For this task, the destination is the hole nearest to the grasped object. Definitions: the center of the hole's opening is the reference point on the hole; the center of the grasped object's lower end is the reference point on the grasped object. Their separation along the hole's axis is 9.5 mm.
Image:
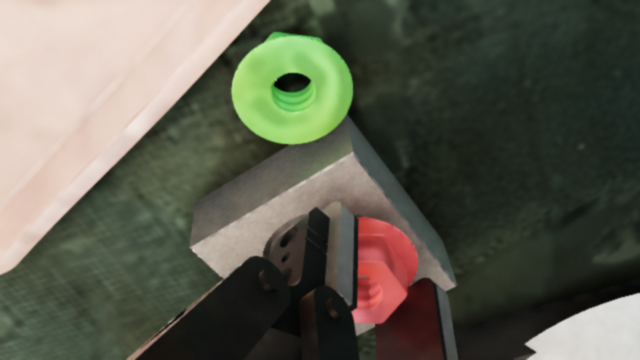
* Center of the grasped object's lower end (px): [360, 261]
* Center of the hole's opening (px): [325, 260]
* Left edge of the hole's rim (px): [262, 269]
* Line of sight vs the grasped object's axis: 42.0°
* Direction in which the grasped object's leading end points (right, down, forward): [0.08, -0.57, 0.81]
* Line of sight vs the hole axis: 42.7°
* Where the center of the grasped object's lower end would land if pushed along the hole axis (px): [356, 239]
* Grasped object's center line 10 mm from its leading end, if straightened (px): [364, 285]
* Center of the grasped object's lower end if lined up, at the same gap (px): [328, 281]

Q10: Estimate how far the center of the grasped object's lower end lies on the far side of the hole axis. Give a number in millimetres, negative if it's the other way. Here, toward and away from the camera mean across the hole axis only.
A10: -6.5

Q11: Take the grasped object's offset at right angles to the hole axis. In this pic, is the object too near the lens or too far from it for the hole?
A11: Too near

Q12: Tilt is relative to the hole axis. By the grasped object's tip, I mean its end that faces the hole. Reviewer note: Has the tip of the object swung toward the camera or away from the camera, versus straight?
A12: The tip has swung 1.6° away from the camera.

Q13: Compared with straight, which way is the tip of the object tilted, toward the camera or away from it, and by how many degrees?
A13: Away from the camera, 1.6°

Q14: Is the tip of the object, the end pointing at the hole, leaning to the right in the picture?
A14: Yes
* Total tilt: 8.7°
